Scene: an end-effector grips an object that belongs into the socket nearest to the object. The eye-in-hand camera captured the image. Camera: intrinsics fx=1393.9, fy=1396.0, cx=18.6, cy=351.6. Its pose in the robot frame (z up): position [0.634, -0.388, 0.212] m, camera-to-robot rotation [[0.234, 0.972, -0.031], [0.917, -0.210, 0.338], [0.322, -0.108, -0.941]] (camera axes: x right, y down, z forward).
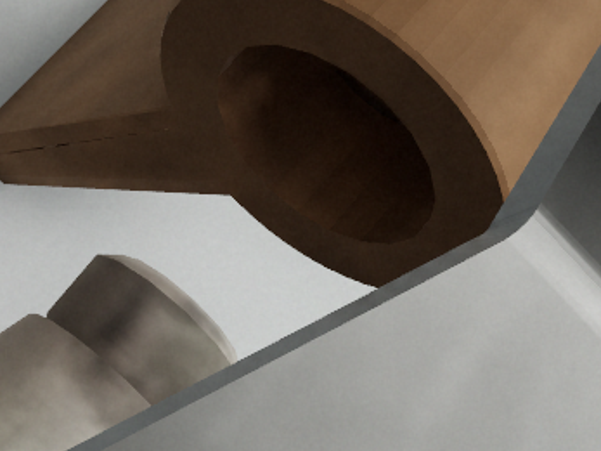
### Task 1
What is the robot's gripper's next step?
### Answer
Swing the object's back end 10° toward the camera, pivoting on its leading end. Move the object 15.2 mm toward the camera. Then slide it straight in.
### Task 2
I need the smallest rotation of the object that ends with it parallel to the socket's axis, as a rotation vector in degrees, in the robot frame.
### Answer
[-8, -5, -1]
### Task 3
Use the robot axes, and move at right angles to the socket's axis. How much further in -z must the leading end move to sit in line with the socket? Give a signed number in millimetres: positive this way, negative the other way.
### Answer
-14.8
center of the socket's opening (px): (321, 148)
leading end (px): (177, 311)
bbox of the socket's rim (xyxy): [217, 44, 433, 244]
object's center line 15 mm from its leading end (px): (89, 406)
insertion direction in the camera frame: [0.65, -0.70, 0.30]
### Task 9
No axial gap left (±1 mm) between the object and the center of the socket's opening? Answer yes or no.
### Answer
no
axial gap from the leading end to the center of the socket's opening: 18.9 mm
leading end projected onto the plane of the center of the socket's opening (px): (275, 200)
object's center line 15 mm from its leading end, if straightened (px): (94, 405)
